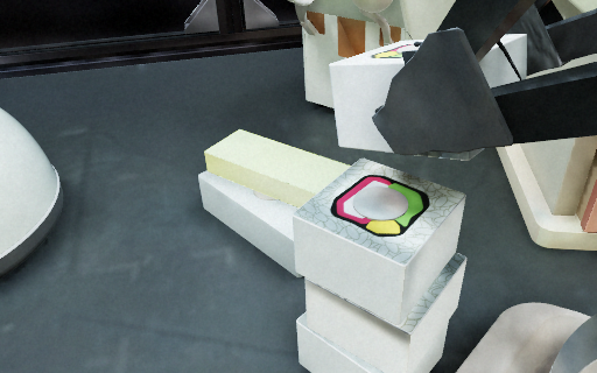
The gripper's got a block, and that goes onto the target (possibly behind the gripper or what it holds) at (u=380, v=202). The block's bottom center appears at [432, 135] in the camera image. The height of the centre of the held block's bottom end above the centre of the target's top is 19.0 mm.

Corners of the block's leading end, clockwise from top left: [337, 149], [406, 114], [527, 120], [468, 164]
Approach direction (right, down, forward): [0.04, 0.82, 0.57]
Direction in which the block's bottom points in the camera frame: [0.15, 0.92, 0.35]
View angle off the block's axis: 73°
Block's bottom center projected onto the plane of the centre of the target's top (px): [425, 191]

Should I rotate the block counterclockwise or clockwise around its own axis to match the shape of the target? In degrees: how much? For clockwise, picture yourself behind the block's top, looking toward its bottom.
Counterclockwise, 2°

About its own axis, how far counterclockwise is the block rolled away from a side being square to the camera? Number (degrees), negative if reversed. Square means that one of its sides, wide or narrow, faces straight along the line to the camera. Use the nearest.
-29

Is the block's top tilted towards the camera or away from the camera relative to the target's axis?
Away

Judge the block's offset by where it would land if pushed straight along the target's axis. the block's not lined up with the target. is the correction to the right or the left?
to the left

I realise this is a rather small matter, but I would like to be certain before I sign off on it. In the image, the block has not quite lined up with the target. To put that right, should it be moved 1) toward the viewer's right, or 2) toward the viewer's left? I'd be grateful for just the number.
2

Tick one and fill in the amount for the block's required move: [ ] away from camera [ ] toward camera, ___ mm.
Toward camera, 7.8 mm

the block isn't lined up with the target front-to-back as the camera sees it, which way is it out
back, away from the camera
